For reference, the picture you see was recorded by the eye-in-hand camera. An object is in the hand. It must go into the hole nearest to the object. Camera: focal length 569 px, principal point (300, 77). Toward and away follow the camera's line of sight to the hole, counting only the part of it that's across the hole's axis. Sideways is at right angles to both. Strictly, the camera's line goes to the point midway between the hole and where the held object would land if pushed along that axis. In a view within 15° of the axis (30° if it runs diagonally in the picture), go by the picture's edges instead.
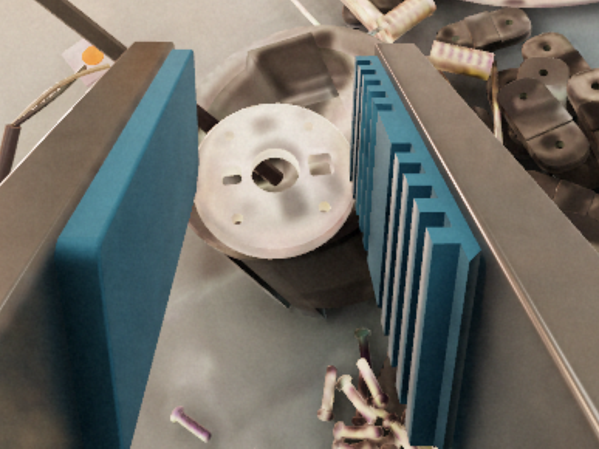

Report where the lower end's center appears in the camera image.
(274, 178)

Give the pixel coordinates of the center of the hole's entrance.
(288, 126)

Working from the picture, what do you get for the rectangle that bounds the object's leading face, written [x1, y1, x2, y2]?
[192, 111, 355, 258]

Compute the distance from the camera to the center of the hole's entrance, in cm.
10.7 cm

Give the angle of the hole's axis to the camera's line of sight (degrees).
38 degrees

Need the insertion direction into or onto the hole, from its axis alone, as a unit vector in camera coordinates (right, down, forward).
[0.31, 0.58, 0.75]

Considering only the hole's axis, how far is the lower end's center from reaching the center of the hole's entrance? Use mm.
9.4 mm

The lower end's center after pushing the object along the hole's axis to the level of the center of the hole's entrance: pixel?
(294, 203)

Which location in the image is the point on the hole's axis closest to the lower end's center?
(270, 98)

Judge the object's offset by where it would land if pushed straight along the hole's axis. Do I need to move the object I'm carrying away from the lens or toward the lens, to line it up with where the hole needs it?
I need to move it away from the lens.

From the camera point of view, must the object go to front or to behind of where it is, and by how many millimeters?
To behind, 14.4 mm

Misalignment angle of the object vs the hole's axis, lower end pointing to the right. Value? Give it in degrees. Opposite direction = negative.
-17

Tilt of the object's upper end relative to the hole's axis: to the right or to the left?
right
